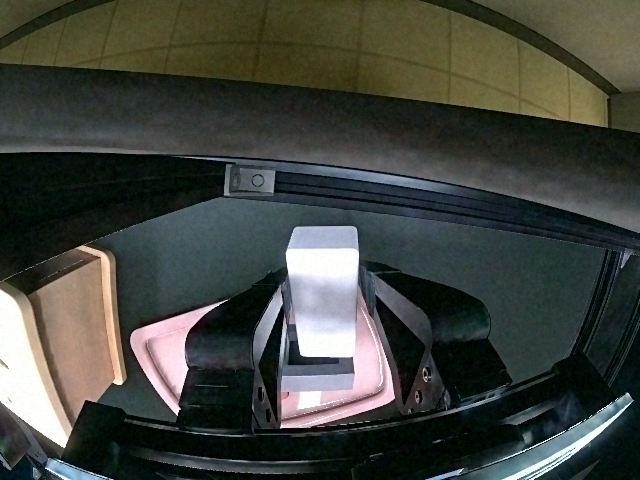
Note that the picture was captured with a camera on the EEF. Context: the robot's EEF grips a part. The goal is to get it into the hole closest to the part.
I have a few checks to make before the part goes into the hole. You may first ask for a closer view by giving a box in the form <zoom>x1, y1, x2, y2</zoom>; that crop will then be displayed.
<zoom>220, 220, 420, 420</zoom>
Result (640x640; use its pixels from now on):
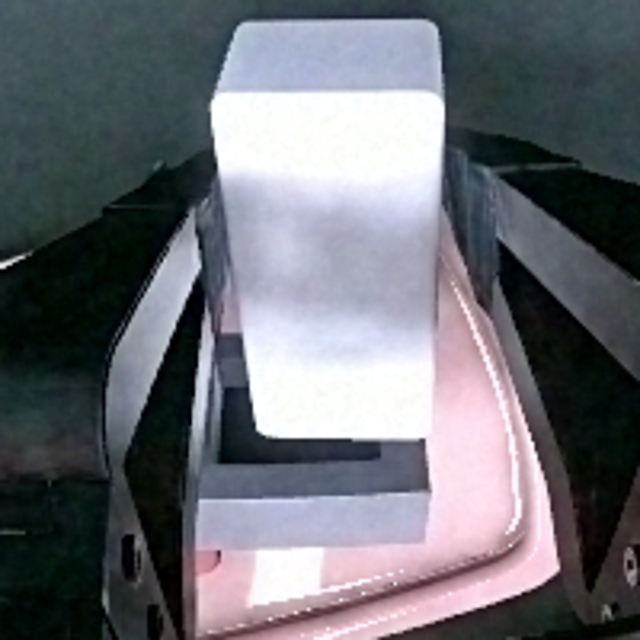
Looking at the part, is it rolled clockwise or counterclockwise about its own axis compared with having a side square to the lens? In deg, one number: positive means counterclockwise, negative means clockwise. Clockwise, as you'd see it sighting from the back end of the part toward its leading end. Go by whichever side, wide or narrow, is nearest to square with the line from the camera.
-5
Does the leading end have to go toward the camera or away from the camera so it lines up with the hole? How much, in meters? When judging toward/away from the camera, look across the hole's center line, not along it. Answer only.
0.000 m
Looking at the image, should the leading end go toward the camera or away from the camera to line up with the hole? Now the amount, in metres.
0.000 m
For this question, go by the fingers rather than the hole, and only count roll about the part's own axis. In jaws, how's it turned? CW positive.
+8°
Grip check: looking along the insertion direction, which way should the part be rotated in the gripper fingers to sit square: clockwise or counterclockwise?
Counterclockwise
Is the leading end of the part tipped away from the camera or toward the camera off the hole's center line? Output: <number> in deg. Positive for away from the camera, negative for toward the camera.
-7
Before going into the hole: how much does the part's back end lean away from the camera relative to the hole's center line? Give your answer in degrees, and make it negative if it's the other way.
7
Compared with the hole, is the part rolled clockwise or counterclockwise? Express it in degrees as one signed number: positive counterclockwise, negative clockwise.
-5
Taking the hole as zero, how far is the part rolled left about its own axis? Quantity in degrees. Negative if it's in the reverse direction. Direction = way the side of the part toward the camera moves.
5
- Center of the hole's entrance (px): x=296, y=407
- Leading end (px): x=346, y=391
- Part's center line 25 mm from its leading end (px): x=342, y=297
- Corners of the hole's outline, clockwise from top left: x=215, y=358, x=375, y=352, x=384, y=459, x=209, y=465
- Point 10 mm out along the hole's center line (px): x=292, y=379
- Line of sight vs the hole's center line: 32°
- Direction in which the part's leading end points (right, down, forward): [0.05, 0.87, 0.49]
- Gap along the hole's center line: 0.005 m
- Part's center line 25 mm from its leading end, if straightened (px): x=344, y=311
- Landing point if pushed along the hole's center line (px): x=347, y=404
